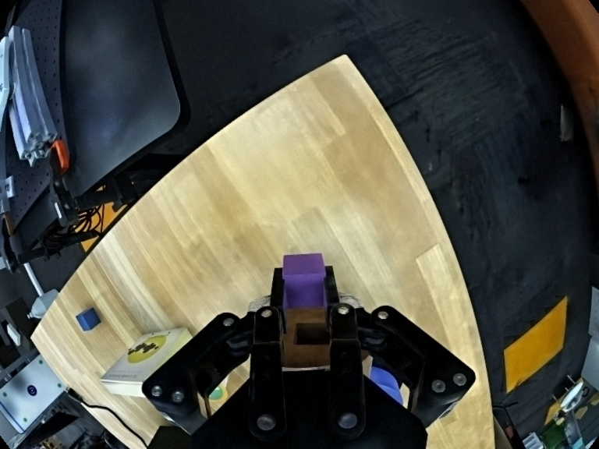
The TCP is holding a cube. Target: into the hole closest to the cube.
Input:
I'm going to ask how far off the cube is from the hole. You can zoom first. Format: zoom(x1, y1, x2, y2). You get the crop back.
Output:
zoom(220, 230, 370, 380)
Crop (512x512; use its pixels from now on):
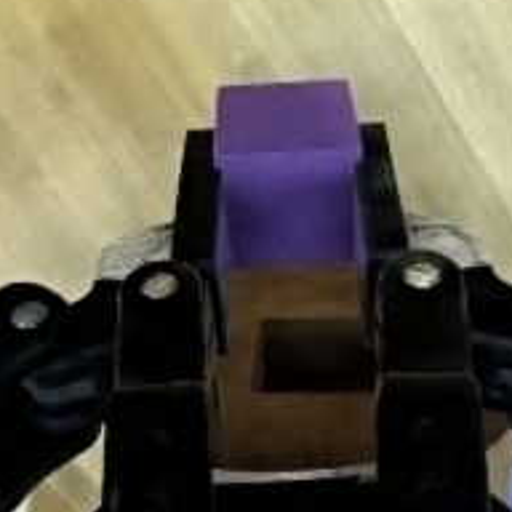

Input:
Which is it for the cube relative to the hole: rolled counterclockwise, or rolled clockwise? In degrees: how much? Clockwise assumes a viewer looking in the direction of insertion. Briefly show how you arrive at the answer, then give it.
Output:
Across its leading end, its midline runs from (226, 228) to (355, 220)
Matched to the hole, that would run from (226, 225) to (356, 224)
So it's rolled about 5° counterclockwise
Answer: 5° counterclockwise

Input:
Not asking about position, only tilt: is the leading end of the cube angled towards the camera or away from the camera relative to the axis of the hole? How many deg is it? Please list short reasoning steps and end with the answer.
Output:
Leading end at (291, 225)
20 mm back along its center line: (286, 140)
If it were straight, that would be at (286, 132)
The difference has a component of 6.7 px towards the camera
At about 2.08 px/mm, that's 6.7 / 2.08 = 3.2 mm
Its tail end leans asin(3.2 / 20) = 9° that way, so its leading end points away from the camera
Answer: 9° away

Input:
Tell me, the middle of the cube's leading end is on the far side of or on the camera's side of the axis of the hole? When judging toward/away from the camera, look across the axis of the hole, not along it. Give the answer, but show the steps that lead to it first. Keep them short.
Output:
Leading end at (291, 225), hole at (318, 353)
Gap along the axis ≈ 35.3 mm
Pushed straight in, it lands at (297, 365)
Its miss has a component of 11.1 px towards the camera
Scale that way ≈ 2.74 px/mm
Offset = 11.1 / 2.74 = 4.1 mm
Answer: camera's side

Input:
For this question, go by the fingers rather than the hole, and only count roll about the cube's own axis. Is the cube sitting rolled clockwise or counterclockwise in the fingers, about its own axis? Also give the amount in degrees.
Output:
2° counterclockwise

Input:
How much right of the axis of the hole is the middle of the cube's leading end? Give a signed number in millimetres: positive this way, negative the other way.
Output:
-4.6

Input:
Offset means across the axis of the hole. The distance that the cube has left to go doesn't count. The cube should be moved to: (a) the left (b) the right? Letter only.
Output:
b
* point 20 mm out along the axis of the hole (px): (316, 278)
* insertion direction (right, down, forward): [0.05, 0.98, 0.22]
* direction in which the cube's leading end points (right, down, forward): [0.05, 0.93, 0.37]
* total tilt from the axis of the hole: 9°
